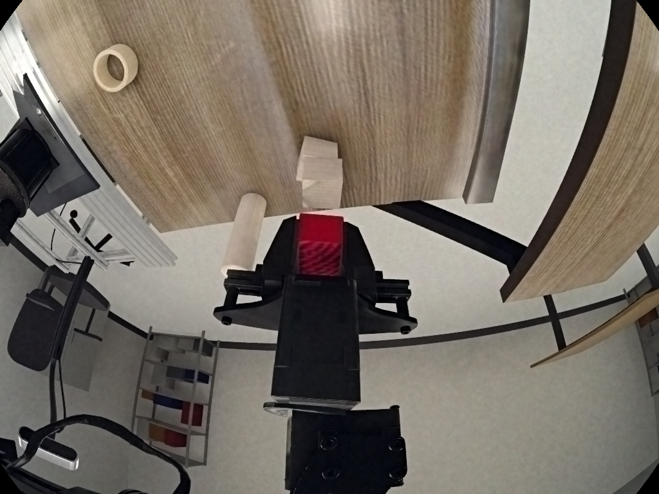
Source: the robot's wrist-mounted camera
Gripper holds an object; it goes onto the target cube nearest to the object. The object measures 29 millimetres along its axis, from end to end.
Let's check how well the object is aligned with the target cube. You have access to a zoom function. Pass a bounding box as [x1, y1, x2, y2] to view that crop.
[250, 170, 390, 310]
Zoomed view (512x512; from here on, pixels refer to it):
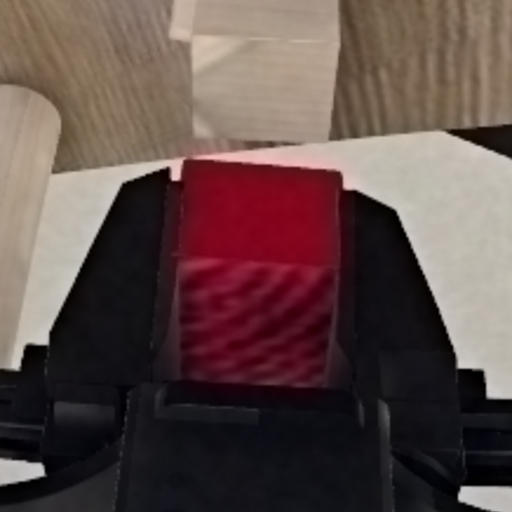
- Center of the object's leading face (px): (256, 231)
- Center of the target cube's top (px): (262, 93)
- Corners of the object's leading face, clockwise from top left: (182, 157), (343, 170), (324, 298), (177, 287)
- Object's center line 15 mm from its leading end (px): (254, 279)
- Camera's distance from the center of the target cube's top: 20.7 cm
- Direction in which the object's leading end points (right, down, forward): [-0.01, -0.60, 0.80]
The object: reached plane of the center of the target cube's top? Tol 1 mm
No
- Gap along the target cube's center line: 36.8 mm
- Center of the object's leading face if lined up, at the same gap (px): (256, 231)
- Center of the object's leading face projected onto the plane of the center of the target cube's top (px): (263, 93)
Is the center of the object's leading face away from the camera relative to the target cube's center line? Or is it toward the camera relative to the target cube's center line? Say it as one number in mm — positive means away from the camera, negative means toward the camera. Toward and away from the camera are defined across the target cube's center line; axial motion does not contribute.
-0.1
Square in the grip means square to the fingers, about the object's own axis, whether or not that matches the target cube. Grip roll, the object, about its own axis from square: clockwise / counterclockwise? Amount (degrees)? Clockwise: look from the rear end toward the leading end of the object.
Clockwise, 1 degree
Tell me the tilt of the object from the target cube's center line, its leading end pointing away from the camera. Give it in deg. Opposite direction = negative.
18
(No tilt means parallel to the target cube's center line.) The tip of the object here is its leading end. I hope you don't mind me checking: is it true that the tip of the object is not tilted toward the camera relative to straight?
Yes
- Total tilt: 18 degrees
